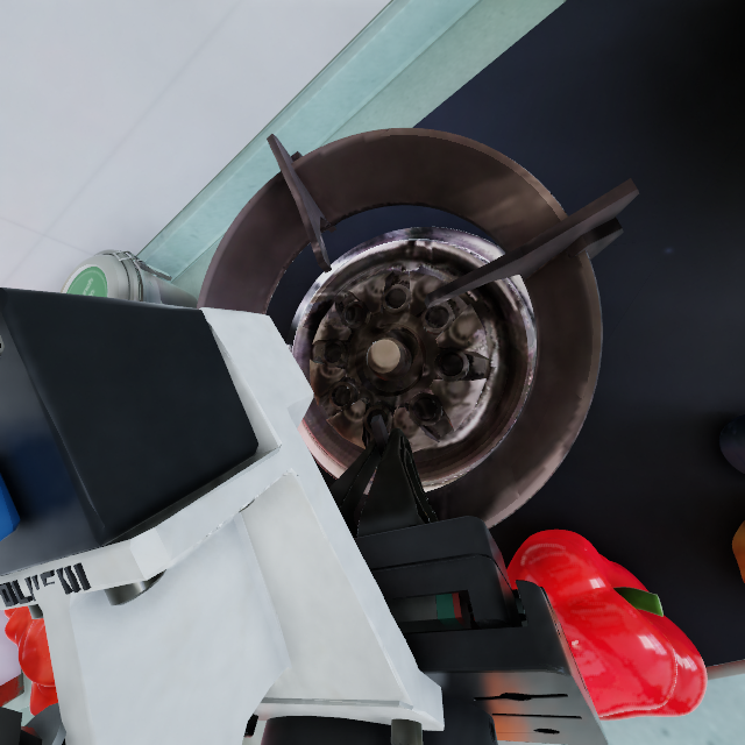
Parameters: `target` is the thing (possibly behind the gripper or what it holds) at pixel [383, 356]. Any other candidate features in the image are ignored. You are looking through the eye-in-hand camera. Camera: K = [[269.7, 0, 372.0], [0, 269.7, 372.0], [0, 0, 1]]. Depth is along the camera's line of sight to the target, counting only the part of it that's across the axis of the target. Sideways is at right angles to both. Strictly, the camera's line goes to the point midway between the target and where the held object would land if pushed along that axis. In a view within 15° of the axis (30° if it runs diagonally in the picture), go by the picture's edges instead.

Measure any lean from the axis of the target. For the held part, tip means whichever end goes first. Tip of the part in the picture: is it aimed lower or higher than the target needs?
higher

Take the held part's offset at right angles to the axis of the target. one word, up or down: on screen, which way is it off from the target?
up

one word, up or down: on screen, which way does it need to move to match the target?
down

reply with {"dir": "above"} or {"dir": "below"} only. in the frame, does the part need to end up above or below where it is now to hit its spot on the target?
{"dir": "below"}

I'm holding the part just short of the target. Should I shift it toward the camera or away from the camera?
I should shift it toward the camera.
